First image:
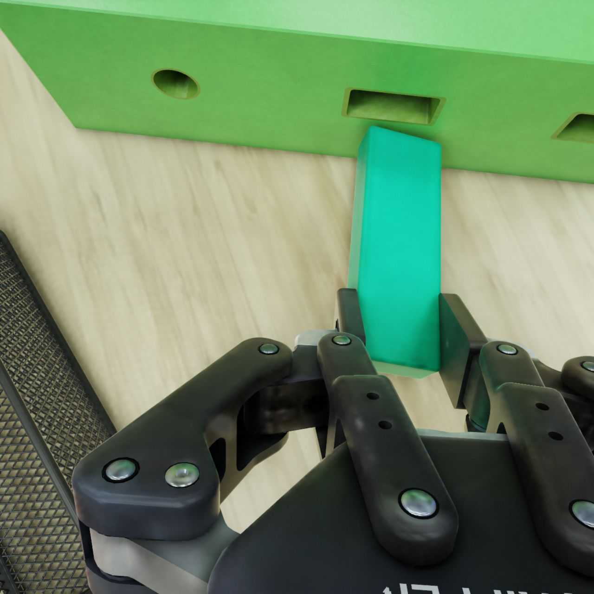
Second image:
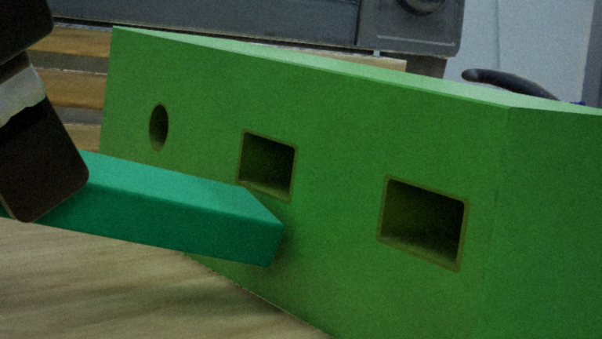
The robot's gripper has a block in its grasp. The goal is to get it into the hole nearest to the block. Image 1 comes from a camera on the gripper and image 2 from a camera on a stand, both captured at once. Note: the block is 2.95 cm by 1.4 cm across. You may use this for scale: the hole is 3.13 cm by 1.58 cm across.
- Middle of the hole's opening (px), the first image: (391, 107)
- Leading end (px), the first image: (399, 144)
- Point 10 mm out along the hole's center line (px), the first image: (389, 132)
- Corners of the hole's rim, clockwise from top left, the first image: (350, 89), (441, 98), (429, 124), (345, 115)
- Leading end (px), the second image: (258, 227)
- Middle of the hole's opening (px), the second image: (265, 165)
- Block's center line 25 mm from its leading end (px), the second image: (184, 211)
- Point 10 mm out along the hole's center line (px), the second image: (236, 163)
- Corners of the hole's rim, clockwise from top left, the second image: (244, 131), (295, 147), (288, 201), (237, 181)
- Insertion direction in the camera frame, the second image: [0.85, 0.05, 0.53]
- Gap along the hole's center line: 3.6 mm
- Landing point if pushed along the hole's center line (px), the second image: (268, 227)
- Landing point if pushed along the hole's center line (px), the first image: (399, 136)
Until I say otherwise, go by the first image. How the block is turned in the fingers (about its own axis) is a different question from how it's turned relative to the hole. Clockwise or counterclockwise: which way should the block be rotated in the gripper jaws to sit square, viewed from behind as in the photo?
Counterclockwise
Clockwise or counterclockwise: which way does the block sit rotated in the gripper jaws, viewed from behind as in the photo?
Clockwise
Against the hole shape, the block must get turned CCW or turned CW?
CCW
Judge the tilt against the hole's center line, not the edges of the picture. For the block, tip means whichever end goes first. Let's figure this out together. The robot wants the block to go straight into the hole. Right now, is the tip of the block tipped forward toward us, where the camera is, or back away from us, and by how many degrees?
Back away from us, 9 degrees.
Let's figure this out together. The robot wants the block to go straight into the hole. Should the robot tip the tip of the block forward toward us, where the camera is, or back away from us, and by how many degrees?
Forward toward us, 9 degrees.
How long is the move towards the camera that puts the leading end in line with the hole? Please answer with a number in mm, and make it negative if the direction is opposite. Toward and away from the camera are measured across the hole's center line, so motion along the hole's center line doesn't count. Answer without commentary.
18.6
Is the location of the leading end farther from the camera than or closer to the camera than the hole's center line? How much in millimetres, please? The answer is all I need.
18.6 mm farther
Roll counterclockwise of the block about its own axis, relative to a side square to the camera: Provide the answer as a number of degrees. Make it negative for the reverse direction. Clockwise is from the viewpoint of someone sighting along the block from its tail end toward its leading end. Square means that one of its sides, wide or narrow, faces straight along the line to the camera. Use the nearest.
-23
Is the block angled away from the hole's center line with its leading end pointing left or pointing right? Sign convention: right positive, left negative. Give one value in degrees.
-1
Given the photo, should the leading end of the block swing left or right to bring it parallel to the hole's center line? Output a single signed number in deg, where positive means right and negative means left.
1
